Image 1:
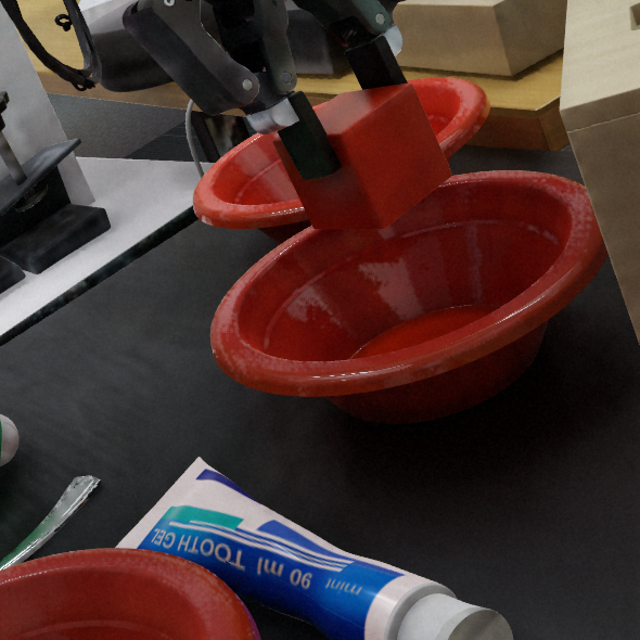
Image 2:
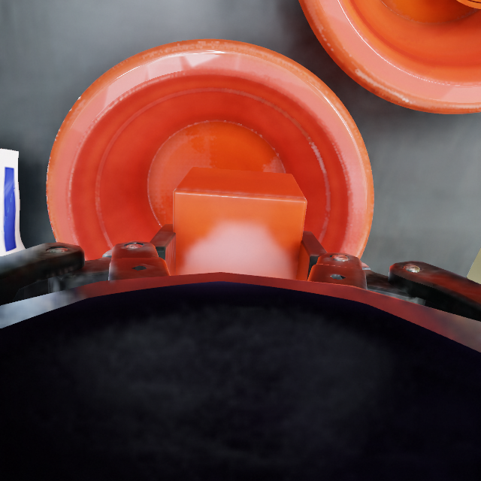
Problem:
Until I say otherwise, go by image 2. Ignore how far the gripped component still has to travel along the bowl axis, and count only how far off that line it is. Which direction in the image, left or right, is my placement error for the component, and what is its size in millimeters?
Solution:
Right, 13.7 mm
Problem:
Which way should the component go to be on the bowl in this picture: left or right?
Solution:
left
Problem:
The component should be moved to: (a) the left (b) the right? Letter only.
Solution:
a
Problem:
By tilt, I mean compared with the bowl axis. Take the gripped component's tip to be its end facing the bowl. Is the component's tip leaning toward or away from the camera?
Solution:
It's leaning away from the camera.
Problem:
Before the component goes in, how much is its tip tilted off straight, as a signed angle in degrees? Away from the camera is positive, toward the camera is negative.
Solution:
+3.9°
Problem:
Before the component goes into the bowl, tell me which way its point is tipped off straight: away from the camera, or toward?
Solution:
Away
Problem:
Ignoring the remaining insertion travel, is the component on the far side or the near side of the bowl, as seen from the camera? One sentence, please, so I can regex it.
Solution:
It is on the near side.
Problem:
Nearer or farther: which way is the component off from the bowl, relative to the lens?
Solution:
Nearer
